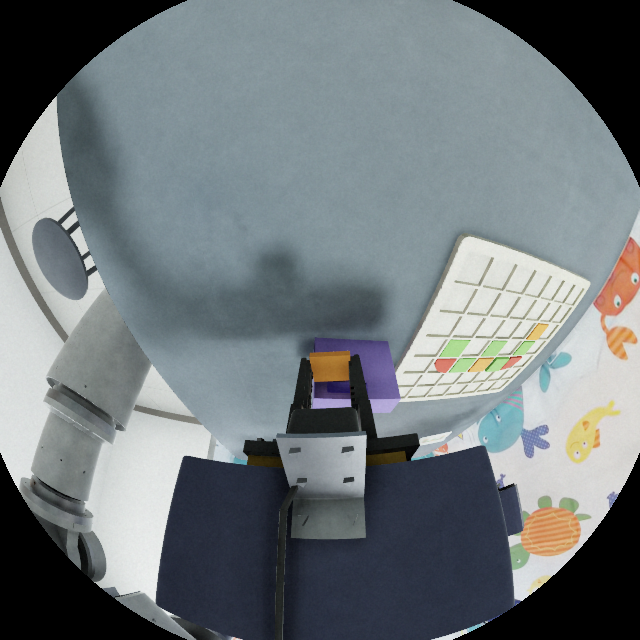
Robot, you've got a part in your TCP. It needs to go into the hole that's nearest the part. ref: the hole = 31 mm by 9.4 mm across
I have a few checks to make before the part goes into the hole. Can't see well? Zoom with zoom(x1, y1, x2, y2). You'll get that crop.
zoom(270, 290, 410, 430)
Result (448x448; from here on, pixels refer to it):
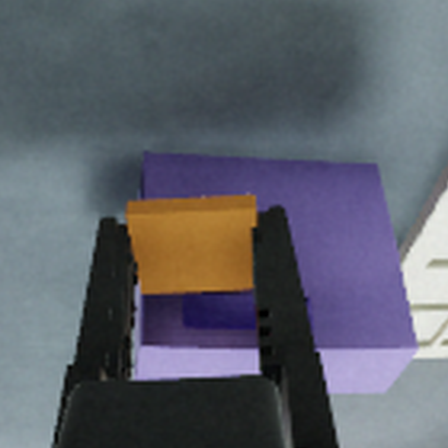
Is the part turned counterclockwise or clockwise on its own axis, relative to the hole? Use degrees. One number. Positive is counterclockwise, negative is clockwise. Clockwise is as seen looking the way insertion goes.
-1.9
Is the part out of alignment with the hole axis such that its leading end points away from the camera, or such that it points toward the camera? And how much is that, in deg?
2.6° toward
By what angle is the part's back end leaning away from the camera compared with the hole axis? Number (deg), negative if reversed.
+2.6
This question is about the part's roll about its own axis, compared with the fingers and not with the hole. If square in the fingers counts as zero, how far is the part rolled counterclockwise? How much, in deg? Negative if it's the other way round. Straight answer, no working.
-0.9
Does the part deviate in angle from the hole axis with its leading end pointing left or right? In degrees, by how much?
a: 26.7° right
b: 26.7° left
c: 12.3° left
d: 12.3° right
d
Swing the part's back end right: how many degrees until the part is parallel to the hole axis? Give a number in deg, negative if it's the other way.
+12.3
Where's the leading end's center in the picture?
[199, 284]
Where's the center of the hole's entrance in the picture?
[248, 312]
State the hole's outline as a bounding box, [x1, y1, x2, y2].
[182, 293, 314, 330]
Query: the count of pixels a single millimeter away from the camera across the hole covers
3.6
